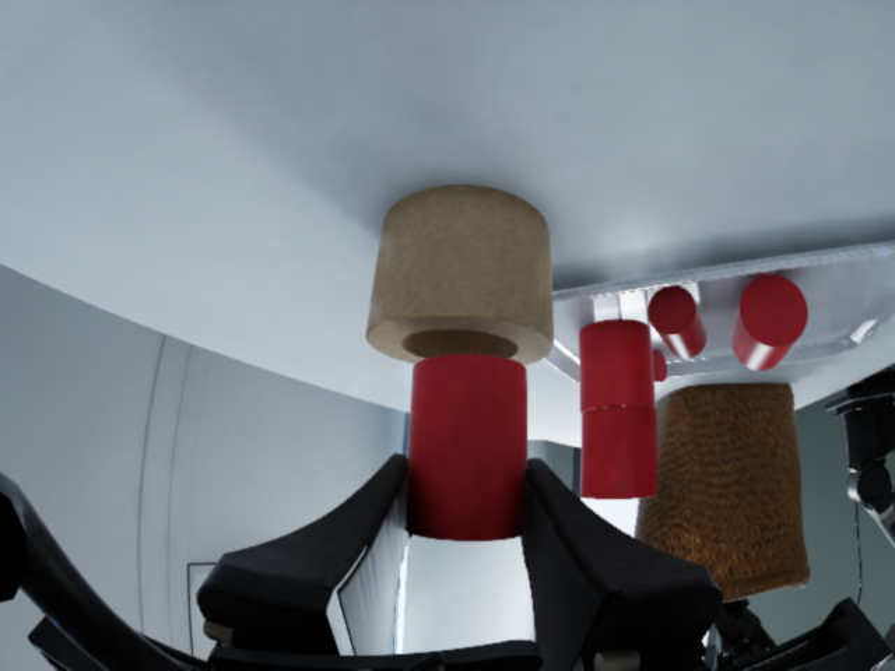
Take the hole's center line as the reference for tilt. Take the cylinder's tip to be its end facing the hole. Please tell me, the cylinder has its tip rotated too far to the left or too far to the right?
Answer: Too far to the left.
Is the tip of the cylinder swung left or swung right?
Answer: It's swung left.
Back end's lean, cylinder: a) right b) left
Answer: a
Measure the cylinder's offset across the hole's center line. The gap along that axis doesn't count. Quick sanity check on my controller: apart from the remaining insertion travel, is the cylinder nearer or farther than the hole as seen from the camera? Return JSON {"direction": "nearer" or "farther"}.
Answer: {"direction": "nearer"}
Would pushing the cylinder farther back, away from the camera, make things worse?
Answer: No
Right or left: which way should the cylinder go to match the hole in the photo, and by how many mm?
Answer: Left, 3.7 mm
